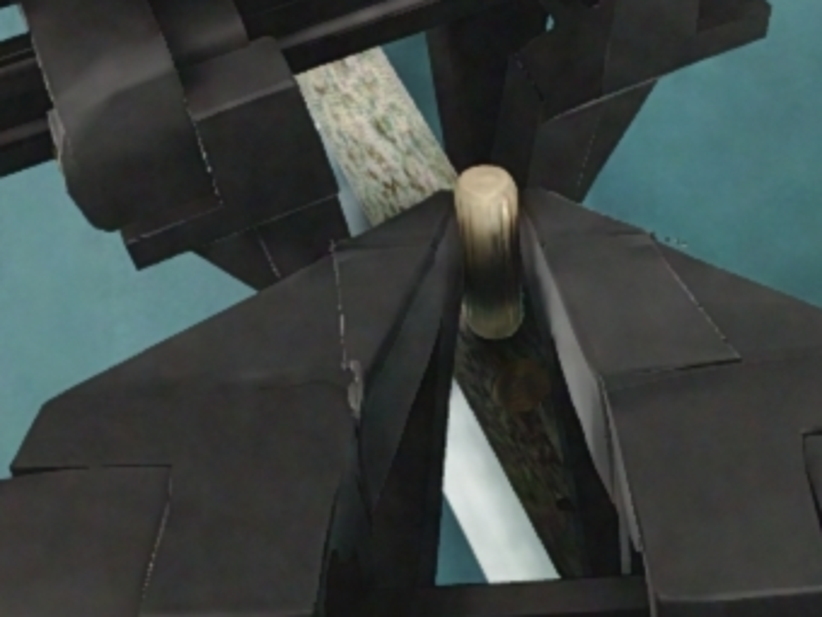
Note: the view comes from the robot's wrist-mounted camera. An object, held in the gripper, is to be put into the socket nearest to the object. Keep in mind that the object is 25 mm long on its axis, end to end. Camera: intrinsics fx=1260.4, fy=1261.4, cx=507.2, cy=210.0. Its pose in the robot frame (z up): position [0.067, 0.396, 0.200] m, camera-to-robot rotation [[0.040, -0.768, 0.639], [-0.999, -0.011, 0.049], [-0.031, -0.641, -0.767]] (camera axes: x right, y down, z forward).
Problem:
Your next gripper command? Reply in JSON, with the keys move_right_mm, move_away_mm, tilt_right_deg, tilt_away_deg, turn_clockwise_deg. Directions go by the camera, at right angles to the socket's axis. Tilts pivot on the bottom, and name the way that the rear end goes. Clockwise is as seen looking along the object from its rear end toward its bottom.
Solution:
{"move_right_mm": 3.2, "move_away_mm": -7.9, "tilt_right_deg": 1, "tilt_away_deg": -14, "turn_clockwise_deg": 0}

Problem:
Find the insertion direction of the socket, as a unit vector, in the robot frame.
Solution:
[0.00, 0.00, -1.00]

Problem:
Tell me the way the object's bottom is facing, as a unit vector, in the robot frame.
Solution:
[-0.24, -0.03, -0.97]

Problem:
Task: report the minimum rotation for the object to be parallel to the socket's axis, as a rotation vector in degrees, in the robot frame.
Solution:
[2, -14, 0]

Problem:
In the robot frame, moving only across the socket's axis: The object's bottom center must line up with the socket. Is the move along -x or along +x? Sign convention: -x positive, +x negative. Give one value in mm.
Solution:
+7.6

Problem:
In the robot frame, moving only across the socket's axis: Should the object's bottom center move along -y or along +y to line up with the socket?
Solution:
-y
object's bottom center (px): (495, 325)
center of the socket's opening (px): (521, 384)
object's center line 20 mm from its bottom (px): (486, 207)
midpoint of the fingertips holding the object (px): (489, 198)
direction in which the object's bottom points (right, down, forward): [0.05, 0.81, 0.59]
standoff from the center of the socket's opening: 2.9 mm
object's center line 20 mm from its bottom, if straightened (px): (489, 234)
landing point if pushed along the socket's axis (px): (496, 337)
